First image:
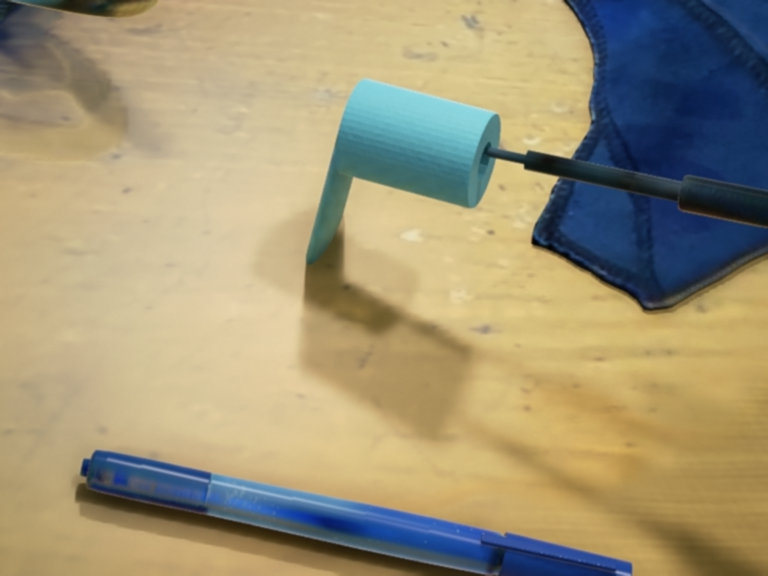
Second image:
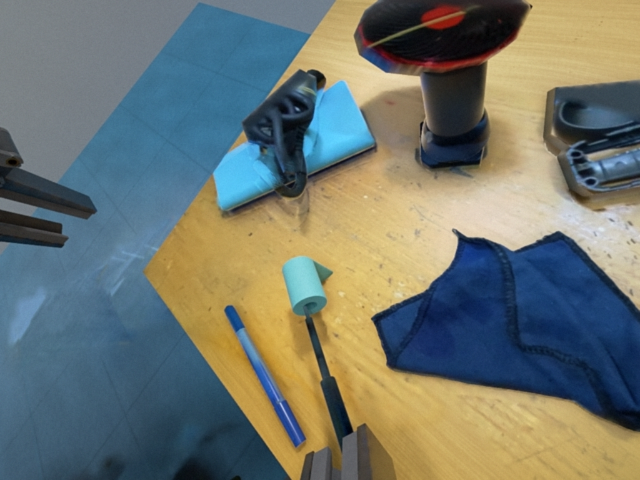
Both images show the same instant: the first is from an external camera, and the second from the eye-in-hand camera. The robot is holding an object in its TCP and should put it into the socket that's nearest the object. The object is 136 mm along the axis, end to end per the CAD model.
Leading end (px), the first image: (488, 152)
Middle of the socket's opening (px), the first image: (484, 161)
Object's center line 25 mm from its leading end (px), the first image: (592, 172)
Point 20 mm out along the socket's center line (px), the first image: (565, 182)
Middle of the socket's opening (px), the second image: (310, 306)
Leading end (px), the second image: (304, 306)
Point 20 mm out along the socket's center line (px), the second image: (319, 334)
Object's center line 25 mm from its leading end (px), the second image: (316, 342)
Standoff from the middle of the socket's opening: 1.5 mm
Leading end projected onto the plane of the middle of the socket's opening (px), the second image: (304, 304)
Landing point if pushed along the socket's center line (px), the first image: (482, 150)

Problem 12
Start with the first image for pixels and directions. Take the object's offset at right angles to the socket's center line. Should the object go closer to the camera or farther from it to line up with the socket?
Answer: Farther

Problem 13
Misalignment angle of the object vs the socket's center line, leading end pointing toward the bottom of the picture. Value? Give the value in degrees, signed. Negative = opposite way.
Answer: 3.5

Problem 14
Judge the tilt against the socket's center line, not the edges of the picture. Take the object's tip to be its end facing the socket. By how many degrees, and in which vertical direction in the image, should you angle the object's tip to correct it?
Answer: 3.5° up
